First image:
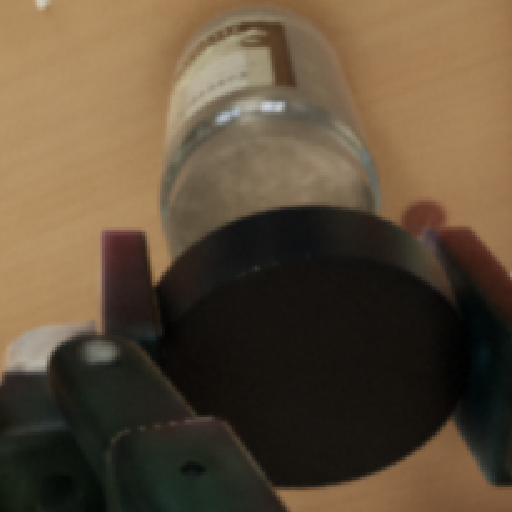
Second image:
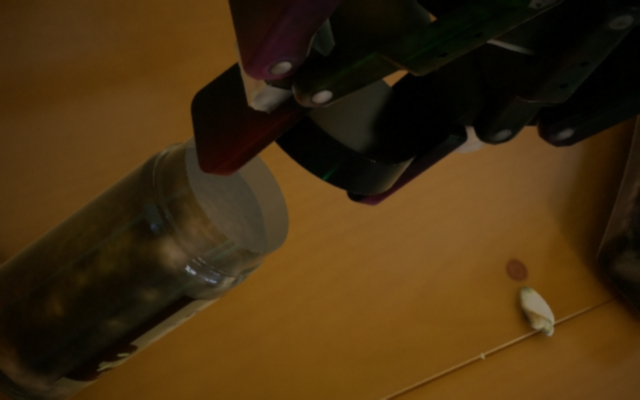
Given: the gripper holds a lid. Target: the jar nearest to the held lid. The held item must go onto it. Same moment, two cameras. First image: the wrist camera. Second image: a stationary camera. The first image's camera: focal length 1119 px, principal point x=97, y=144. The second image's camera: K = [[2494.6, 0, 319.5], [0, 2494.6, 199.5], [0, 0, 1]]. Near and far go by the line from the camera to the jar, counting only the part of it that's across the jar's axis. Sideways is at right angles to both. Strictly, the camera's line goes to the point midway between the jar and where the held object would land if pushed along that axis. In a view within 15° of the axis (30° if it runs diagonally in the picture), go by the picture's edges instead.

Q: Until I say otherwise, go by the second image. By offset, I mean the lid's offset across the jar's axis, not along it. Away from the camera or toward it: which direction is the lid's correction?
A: Away from the camera.
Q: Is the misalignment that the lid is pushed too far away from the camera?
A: No
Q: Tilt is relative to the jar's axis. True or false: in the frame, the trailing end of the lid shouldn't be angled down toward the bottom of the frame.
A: False
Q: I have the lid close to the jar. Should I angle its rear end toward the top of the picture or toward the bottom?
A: Bottom
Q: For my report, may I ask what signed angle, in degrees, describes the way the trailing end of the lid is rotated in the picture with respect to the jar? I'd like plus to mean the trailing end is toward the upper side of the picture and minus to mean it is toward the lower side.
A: +14°
